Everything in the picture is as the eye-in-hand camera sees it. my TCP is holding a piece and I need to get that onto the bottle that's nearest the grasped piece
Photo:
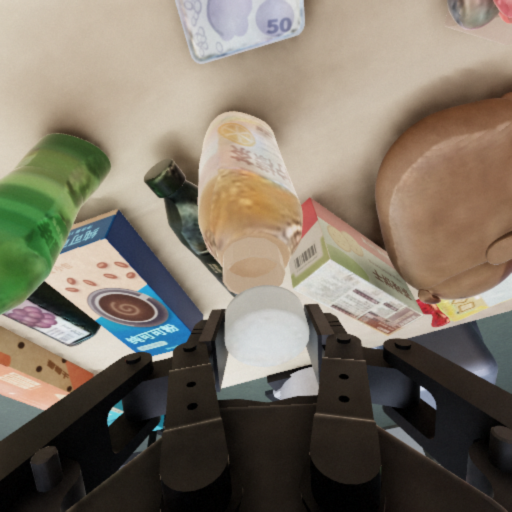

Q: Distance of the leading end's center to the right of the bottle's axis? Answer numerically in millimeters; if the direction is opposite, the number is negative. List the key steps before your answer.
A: Leading end at [264, 314], bottle at [254, 277]
Gap along the axis ≈ 19.7 mm
Pushed straight on, it lands at [260, 284]
Its miss has a component of 6.1 px right
Scale that way ≈ 1.87 px/mm
Offset = 6.1 / 1.87 = 3.3 mm
Answer: +3.3
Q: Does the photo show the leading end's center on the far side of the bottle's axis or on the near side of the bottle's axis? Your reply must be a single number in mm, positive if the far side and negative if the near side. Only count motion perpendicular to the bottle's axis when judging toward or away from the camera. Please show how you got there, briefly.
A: Leading end at [264, 314], bottle at [254, 277]
Gap along the axis ≈ 19.7 mm
Pushed straight on, it lands at [260, 284]
Its miss has a component of 7.6 px to the far side
Scale that way ≈ 1.24 px/mm
Offset = 7.6 / 1.24 = 6.1 mm
Answer: +6.1
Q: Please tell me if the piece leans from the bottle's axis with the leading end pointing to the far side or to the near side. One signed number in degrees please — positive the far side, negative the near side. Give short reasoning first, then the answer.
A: If it were straight, the piece would be seen about 55° from end-on
It's seen about 45° from end-on
Its tail end leans 55 - 45 = 10° to the near side, so its leading end points to the far side
Answer: +10
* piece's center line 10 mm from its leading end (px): [266, 329]
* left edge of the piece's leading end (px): [224, 319]
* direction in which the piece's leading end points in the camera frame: [-0.07, -0.55, 0.83]
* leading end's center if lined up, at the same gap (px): [256, 308]
